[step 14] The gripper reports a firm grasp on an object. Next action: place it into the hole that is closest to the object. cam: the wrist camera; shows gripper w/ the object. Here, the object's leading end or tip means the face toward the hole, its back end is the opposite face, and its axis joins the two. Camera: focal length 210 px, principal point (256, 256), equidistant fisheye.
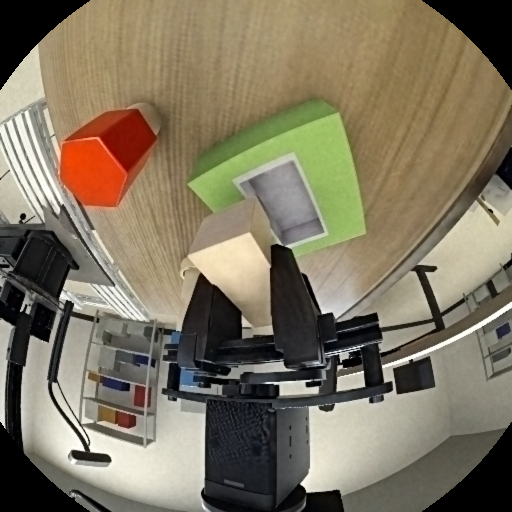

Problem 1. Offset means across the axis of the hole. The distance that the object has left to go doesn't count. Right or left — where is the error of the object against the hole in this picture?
Left

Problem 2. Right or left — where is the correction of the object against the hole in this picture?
Right

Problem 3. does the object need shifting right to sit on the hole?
yes

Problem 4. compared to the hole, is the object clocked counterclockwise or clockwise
clockwise

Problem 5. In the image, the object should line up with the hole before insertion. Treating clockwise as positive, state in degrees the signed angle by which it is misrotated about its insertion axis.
+2°

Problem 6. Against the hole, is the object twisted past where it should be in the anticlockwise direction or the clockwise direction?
clockwise

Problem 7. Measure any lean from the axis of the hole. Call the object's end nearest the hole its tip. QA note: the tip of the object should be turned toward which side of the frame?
Left

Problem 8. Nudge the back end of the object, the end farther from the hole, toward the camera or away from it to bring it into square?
Away from it

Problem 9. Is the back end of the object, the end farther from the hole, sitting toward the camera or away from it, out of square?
Toward the camera

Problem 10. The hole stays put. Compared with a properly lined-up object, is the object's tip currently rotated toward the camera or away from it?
The tip is rotated 12° away from the camera.

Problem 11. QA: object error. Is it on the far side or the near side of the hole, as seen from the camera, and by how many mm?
Near side, 3.6 mm

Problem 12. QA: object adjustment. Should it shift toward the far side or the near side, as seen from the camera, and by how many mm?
Far side, 3.6 mm

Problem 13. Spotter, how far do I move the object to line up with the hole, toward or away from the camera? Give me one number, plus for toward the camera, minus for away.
-3.6 mm
